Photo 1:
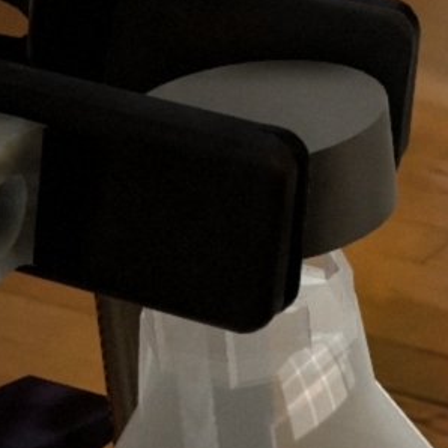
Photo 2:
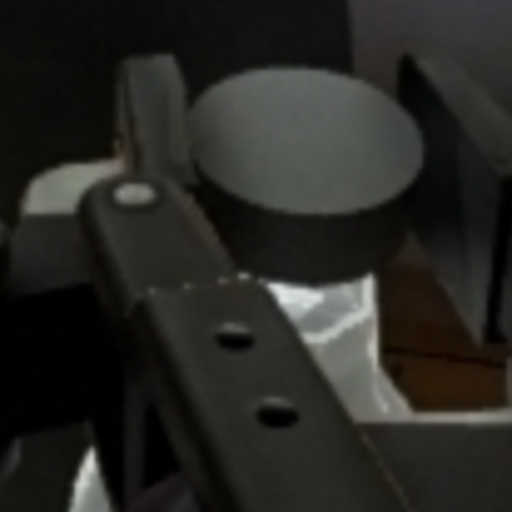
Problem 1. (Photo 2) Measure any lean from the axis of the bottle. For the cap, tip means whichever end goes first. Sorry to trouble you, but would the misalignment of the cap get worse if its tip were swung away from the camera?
Yes
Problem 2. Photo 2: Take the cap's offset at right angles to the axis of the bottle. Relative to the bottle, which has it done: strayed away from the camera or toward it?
away
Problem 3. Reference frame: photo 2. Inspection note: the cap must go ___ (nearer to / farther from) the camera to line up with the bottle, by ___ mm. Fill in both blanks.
Nearer to, 4.1 mm
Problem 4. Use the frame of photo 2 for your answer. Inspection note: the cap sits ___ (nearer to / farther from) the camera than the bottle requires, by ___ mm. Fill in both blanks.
Farther from, 4.1 mm
